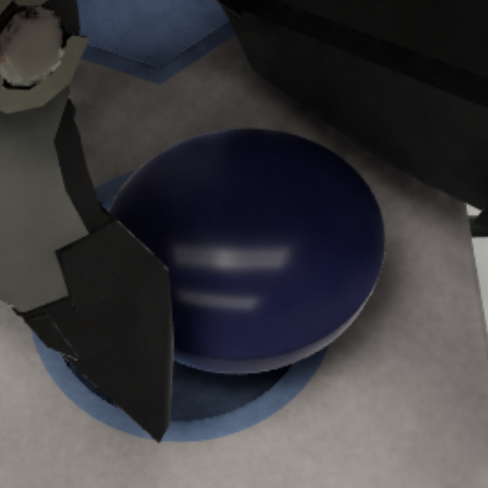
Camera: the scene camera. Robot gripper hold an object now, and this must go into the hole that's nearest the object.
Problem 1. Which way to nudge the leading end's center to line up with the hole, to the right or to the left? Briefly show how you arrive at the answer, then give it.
Leading end at (233, 264), hole at (175, 296)
Gap along the axis ≈ 6.1 mm
Pushed straight in, it lands at (230, 281)
Its miss has a component of 52.5 px to the right
Scale that way ≈ 8.27 px/mm
Offset = 52.5 / 8.27 = 6.3 mm
Answer: left

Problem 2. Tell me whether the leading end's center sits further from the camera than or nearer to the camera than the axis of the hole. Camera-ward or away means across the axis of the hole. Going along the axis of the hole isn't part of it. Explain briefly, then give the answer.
Leading end at (233, 264), hole at (175, 296)
Gap along the axis ≈ 6.1 mm
Pushed straight in, it lands at (230, 281)
Its miss has a component of 20.1 px further from the camera
Scale that way ≈ 7.44 px/mm
Offset = 20.1 / 7.44 = 2.7 mm
Answer: further

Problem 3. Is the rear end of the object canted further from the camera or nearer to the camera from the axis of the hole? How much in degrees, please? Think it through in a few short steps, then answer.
If it were straight, the object would be seen about 21° from end-on
It's seen about 28° from end-on
Its rear end leans 28 - 21 = 7° further from the camera, so its leading end points nearer to the camera
Answer: 7 degrees further

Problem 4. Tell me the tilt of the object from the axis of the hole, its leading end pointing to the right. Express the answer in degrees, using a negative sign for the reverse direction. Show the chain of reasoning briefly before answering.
Leading end at (233, 264)
10 mm back along its center line: (237, 221)
If it were straight, that would be at (240, 233)
The difference has a component of 4.1 px to the left
At about 9.73 px/mm, that's 4.1 / 9.73 = 0.4 mm
Its rear end leans asin(0.4 / 10) = 2° that way, so its leading end points to the right
Answer: 2

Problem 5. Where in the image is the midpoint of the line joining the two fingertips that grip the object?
(267, 295)

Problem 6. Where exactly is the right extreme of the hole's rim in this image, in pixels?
(313, 309)

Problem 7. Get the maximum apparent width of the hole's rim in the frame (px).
266

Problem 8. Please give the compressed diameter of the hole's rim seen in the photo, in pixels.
239

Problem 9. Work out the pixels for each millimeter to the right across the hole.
8.1

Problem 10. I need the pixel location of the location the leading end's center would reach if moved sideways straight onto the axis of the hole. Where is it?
(175, 281)
